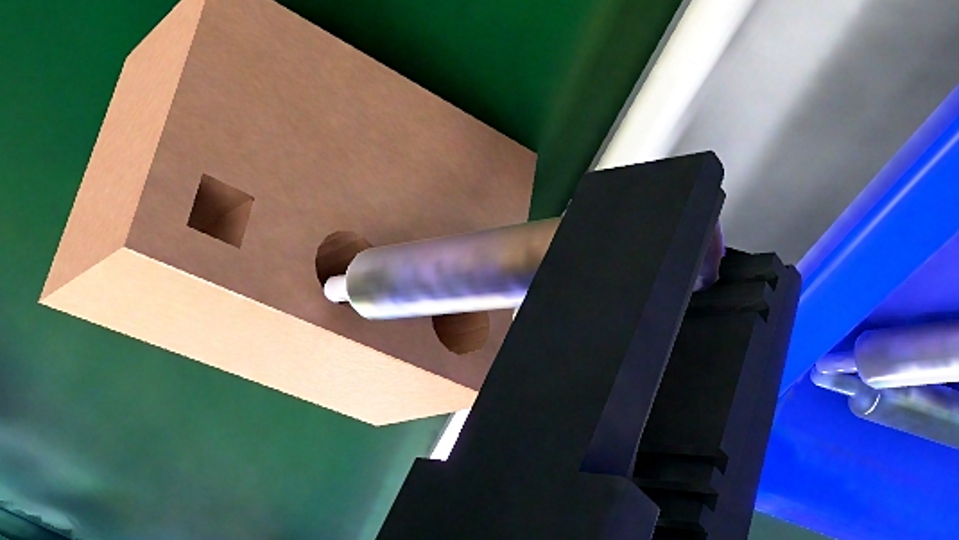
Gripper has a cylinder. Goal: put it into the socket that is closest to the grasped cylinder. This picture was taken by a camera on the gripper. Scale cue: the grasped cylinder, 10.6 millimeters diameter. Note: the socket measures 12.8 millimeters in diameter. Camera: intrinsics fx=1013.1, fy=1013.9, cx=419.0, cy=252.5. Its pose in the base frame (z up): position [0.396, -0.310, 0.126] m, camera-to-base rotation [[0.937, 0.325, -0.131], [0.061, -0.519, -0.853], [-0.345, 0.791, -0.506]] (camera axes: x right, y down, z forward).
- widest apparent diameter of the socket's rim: 80 px
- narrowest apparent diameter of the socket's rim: 64 px
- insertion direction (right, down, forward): [-0.59, 0.24, 0.77]
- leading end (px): (330, 289)
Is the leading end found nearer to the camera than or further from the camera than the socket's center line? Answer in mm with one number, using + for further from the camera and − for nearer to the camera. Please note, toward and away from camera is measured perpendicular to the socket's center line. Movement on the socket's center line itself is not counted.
-6.5
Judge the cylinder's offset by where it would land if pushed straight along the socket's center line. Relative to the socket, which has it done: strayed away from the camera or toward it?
toward
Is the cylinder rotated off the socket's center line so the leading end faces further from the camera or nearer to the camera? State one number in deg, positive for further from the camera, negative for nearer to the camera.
-4
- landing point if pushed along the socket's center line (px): (323, 292)
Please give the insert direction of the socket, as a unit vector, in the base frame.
[-0.58, -0.82, 0.00]
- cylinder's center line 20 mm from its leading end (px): (419, 278)
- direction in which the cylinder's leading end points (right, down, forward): [-0.69, 0.11, 0.71]
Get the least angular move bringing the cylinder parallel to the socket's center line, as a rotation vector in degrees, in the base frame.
[-2, 1, 10]
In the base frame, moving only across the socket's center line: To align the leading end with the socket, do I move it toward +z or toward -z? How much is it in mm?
6.4 mm -z
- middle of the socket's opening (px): (349, 268)
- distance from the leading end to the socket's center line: 6.8 mm
